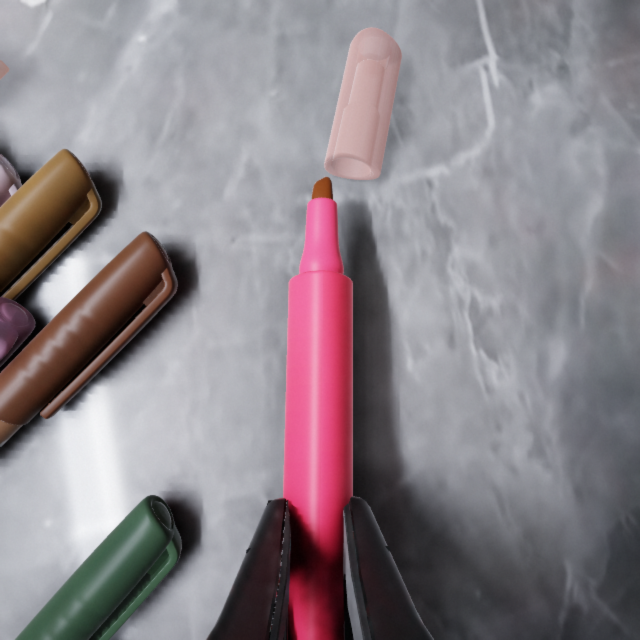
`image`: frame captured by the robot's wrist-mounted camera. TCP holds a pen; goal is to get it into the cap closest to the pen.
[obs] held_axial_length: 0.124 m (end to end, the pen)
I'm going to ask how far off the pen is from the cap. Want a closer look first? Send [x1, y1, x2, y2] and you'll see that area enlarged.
[200, 90, 410, 300]
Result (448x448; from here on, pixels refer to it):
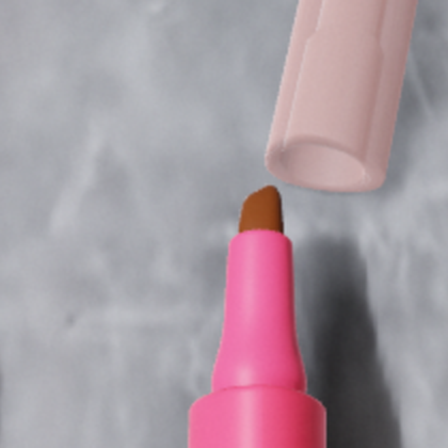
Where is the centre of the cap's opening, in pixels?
(321, 167)
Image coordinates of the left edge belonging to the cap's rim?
(280, 158)
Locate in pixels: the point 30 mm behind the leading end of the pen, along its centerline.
(262, 436)
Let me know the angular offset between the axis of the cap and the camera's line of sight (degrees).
65.6 deg
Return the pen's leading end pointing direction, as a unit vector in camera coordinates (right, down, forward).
[0.01, -0.98, 0.18]
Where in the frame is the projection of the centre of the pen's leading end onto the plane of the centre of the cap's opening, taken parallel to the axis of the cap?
(278, 123)
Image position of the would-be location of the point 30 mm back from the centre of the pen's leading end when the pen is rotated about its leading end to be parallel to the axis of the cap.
(213, 435)
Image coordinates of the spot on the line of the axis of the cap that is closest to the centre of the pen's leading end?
(310, 224)
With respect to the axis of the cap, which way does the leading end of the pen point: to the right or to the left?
Left
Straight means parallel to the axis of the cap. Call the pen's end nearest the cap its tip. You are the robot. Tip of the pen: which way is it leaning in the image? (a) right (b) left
b
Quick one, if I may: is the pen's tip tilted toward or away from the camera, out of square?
Away
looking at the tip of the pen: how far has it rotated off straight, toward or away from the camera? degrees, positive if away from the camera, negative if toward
+5.3°
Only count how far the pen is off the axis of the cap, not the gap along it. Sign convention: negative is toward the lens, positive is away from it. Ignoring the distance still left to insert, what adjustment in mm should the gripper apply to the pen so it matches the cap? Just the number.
9.1
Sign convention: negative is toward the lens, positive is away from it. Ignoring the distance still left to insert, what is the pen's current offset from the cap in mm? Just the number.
-9.1
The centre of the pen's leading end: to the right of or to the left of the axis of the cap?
Left
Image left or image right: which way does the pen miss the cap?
Image left
